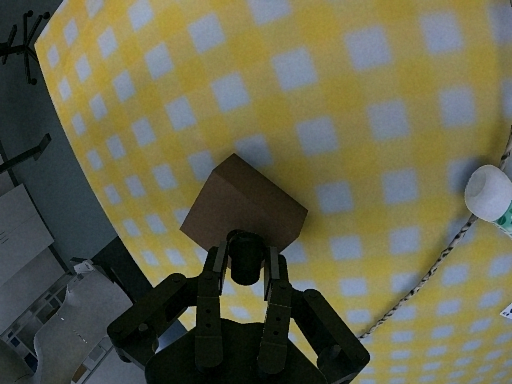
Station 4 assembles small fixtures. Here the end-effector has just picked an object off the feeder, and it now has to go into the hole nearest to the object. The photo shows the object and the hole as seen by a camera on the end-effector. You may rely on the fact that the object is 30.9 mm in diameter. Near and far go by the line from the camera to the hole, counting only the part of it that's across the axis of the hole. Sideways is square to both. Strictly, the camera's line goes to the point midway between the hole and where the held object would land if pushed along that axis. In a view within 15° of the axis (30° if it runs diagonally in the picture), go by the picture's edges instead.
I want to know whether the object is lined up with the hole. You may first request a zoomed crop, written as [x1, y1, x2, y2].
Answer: [190, 170, 310, 290]
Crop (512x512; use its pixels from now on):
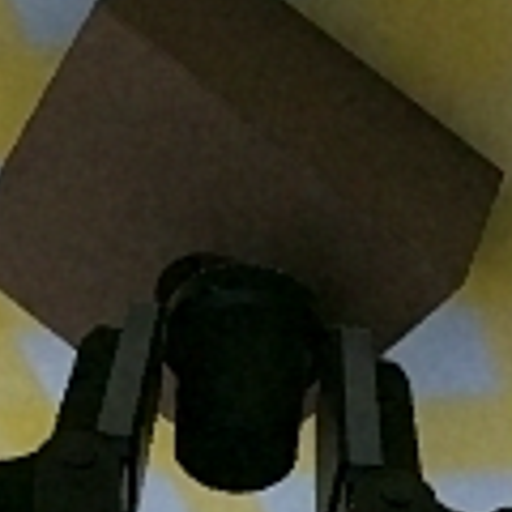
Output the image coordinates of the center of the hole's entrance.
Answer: [227, 318]
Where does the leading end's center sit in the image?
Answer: [246, 325]
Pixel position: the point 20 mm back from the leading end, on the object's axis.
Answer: [239, 403]
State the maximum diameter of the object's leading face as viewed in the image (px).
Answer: 167
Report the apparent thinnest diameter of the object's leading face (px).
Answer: 121
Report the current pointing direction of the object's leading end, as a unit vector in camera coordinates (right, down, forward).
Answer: [0.04, -0.51, 0.86]
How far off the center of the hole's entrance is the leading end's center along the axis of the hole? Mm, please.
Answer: 9.5 mm
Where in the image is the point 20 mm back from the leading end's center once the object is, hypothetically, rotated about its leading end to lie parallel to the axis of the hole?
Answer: [202, 396]
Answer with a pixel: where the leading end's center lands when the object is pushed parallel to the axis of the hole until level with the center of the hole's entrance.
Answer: [265, 294]
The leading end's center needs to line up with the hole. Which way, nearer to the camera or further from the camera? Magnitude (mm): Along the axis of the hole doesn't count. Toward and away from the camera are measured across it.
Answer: 11.3 mm further
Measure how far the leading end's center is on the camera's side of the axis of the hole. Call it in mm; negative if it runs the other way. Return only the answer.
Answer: 11.3
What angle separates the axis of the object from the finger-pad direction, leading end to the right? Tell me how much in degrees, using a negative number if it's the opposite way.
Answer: 0
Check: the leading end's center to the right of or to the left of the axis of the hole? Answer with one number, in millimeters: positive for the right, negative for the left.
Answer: 3.8
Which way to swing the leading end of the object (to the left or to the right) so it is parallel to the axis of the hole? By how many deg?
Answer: 17 degrees right
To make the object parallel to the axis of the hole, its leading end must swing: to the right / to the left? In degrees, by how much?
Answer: 17 degrees right
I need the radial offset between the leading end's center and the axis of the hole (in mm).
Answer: 11.9
